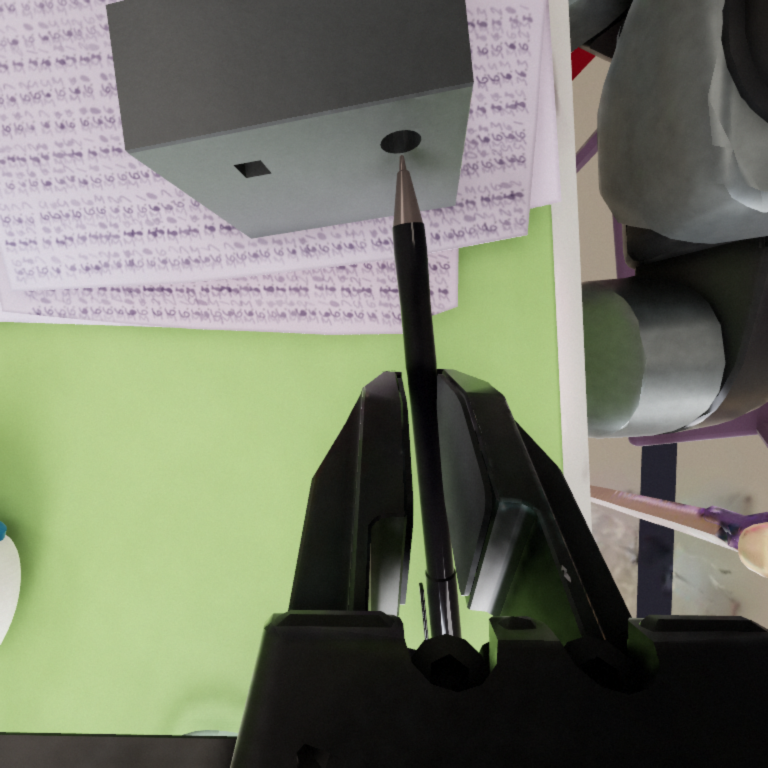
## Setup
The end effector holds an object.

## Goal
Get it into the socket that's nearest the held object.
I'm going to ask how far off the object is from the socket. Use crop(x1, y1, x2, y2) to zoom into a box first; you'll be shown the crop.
crop(310, 110, 500, 300)
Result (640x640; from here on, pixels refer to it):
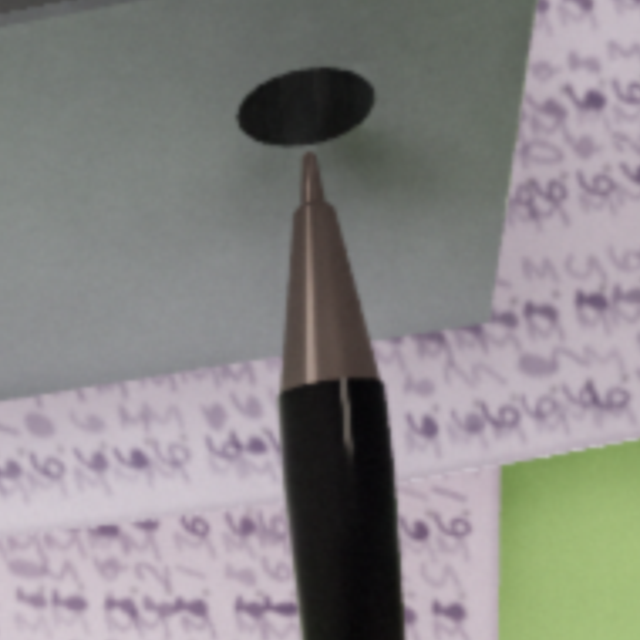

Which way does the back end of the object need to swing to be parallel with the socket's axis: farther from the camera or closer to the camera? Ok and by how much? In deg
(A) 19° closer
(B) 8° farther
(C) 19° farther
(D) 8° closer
D

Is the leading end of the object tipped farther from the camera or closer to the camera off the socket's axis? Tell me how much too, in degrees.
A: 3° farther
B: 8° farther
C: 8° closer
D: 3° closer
C

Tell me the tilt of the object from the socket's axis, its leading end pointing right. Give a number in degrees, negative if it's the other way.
1

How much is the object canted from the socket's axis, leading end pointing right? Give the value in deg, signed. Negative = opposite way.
1

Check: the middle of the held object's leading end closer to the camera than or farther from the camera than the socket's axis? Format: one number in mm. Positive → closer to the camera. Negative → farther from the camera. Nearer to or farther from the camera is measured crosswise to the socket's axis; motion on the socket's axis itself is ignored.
-2.3

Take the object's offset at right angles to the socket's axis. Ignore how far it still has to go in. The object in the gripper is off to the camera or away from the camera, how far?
Away from the camera, 2.3 mm.
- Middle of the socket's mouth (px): [306, 109]
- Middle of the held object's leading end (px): [308, 150]
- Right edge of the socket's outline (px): [375, 97]
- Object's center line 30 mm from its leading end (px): [349, 590]
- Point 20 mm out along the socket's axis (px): [339, 405]
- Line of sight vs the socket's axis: 62°
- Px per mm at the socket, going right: 14.8
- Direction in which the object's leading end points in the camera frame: [-0.11, -0.98, -0.17]
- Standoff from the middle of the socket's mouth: 1.6 mm
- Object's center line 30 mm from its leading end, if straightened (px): [356, 582]
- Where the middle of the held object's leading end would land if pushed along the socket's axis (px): [305, 127]
